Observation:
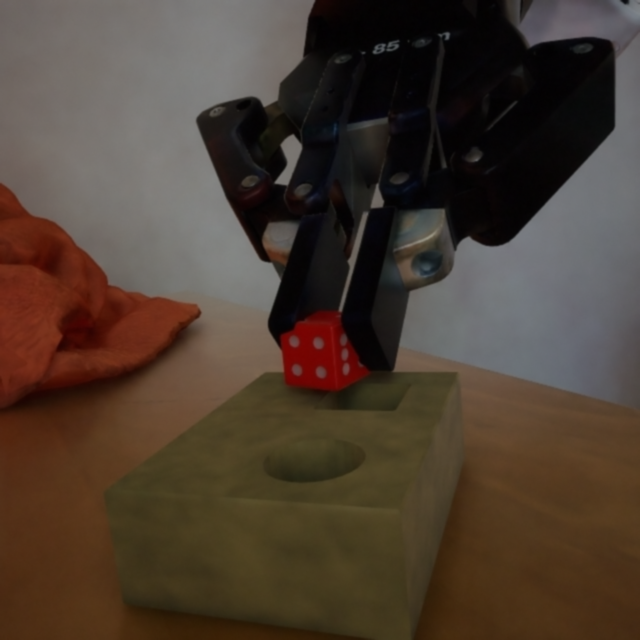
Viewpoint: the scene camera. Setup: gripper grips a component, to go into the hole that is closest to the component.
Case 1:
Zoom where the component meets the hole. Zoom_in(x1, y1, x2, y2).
zoom_in(160, 210, 470, 520)
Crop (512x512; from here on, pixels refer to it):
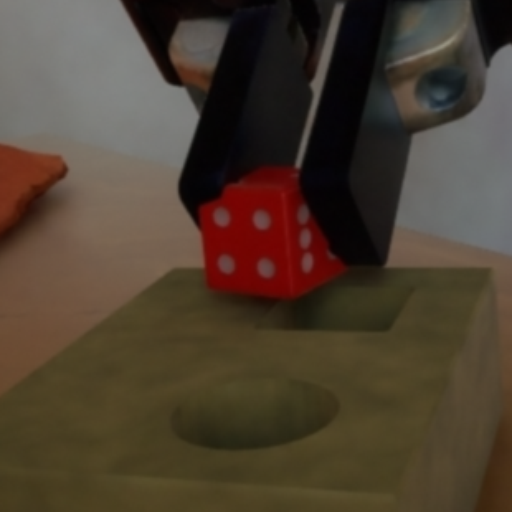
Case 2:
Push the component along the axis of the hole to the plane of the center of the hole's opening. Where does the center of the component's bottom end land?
(280, 300)
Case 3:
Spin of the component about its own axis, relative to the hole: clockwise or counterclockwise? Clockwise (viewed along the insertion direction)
Clockwise
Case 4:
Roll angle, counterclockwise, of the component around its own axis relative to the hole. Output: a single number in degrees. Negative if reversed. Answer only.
-16
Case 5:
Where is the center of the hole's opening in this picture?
(337, 307)
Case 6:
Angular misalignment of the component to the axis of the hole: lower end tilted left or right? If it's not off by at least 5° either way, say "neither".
neither
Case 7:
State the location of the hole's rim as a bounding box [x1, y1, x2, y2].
[251, 286, 416, 332]
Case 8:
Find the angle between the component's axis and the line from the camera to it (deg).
74
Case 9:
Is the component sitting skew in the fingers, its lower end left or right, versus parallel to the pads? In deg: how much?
1° left
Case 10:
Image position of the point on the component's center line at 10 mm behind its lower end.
(272, 214)
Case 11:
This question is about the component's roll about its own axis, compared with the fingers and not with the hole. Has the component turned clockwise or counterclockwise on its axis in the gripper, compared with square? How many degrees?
12° clockwise
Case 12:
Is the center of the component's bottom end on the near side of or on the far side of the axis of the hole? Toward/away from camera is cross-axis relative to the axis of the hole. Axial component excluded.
Far side
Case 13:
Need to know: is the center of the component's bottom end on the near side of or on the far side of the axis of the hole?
Far side
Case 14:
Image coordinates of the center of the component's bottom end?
(278, 280)
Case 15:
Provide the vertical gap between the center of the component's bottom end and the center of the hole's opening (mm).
3.1
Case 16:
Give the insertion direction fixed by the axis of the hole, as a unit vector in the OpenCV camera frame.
[0.10, 0.98, 0.20]
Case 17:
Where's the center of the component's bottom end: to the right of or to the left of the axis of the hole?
Left
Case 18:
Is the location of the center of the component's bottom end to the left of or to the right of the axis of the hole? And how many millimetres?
8.0 mm left
